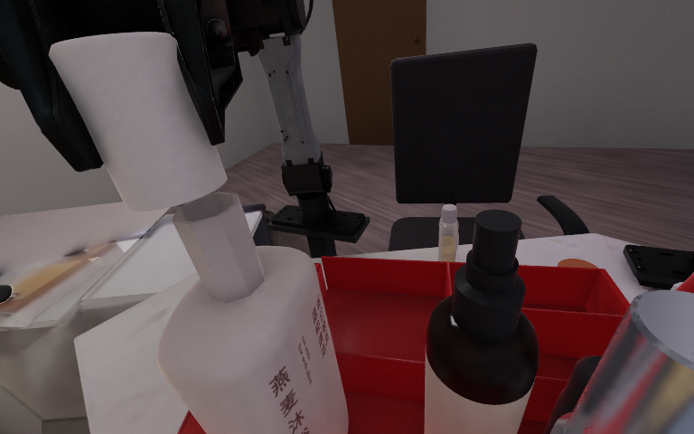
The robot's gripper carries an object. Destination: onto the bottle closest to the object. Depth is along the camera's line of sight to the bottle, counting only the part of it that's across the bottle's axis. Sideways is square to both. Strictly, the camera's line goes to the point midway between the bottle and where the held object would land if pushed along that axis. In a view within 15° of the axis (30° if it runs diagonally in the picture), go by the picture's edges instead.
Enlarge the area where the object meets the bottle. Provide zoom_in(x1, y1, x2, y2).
zoom_in(0, 0, 380, 380)
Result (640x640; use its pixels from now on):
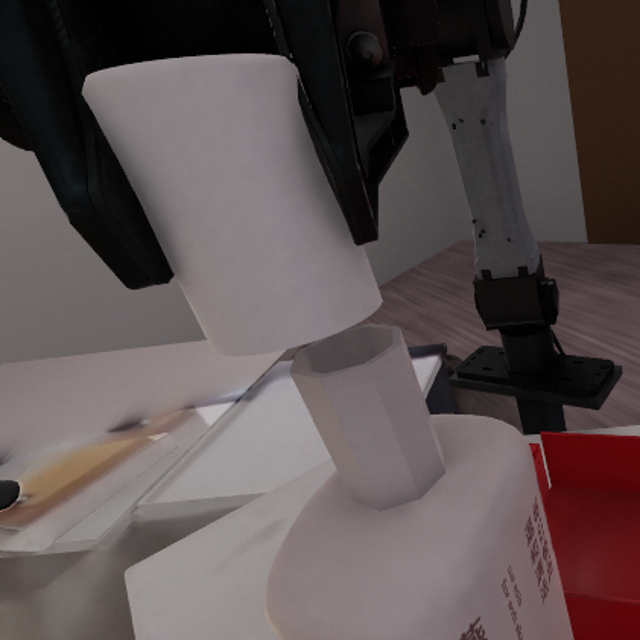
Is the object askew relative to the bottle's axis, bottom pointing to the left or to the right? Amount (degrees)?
left, 0.9°
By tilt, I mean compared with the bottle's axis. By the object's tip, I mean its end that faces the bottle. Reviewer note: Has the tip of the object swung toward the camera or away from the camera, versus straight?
The tip has swung 3.5° toward the camera.
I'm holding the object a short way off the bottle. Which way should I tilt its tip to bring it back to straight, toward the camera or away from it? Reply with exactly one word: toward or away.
away
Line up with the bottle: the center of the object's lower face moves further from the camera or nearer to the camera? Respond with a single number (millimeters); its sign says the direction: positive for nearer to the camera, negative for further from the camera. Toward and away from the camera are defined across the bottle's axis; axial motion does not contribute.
-5.6
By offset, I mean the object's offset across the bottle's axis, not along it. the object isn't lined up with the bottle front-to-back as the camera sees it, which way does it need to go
back, away from the camera
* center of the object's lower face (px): (301, 319)
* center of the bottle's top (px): (347, 348)
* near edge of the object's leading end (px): (309, 343)
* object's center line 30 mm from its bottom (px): (216, 120)
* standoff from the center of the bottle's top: 9.7 mm
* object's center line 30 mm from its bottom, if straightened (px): (212, 120)
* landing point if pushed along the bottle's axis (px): (324, 369)
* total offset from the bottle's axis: 7.5 mm
